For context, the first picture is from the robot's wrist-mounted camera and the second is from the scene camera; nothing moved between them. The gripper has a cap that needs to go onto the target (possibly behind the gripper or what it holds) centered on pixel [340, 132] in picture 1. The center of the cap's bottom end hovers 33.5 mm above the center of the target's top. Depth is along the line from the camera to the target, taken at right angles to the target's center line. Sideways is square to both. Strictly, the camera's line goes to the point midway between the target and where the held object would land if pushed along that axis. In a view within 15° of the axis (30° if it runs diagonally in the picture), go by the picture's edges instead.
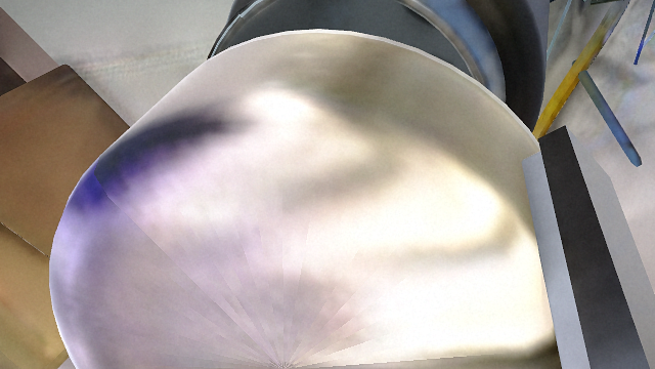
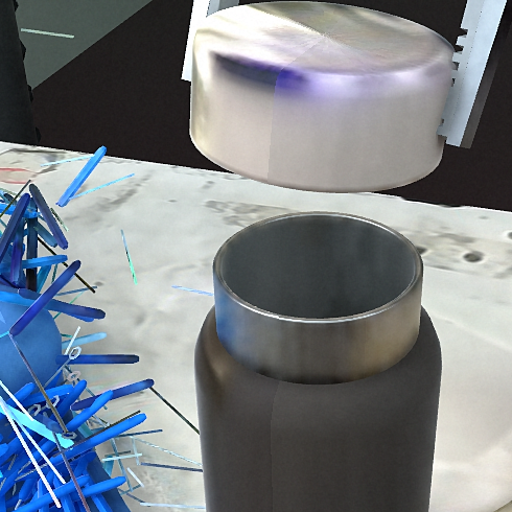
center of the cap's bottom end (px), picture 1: (341, 243)
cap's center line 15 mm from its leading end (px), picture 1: (313, 305)
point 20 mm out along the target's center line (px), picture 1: (311, 175)
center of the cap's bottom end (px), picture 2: (316, 136)
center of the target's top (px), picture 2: (317, 260)
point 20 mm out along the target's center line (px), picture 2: (317, 197)
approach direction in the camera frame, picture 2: [0.02, 0.83, 0.56]
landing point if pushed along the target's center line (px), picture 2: (316, 243)
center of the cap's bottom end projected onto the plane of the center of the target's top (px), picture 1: (385, 157)

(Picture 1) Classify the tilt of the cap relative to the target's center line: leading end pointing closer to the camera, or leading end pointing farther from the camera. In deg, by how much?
6° closer

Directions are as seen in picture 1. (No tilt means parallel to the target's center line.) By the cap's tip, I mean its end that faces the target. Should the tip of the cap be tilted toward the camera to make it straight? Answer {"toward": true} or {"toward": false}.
{"toward": false}
